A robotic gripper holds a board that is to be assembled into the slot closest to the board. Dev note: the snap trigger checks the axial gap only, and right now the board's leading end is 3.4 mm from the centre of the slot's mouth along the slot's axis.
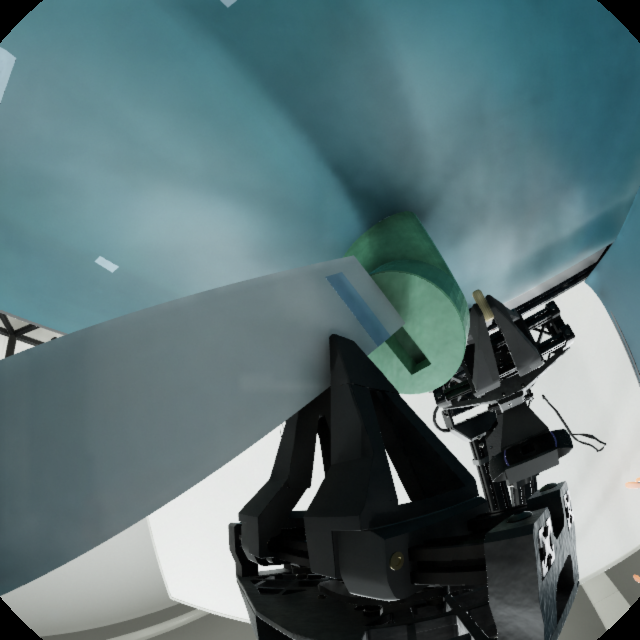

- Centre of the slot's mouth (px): [396, 338]
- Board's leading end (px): [371, 295]
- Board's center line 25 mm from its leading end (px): [351, 305]
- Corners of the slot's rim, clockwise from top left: [361, 313], [380, 298], [431, 364], [411, 375]
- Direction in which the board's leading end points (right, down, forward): [0.59, -0.28, 0.76]
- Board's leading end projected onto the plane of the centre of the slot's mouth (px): [373, 294]
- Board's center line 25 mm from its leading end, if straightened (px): [354, 309]
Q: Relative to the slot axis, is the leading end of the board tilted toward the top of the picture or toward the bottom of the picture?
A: Down
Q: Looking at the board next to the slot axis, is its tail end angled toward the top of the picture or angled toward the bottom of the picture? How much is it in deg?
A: Up, 5°
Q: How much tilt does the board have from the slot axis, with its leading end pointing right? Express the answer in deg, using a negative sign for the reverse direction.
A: 5
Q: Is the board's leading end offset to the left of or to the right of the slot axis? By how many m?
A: Left, 0.020 m
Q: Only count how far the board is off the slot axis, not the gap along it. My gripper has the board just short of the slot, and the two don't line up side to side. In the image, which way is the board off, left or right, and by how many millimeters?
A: Left, 20 mm
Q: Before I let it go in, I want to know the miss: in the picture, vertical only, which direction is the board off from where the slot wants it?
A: Up
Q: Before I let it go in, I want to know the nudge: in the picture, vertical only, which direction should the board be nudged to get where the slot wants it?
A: Down
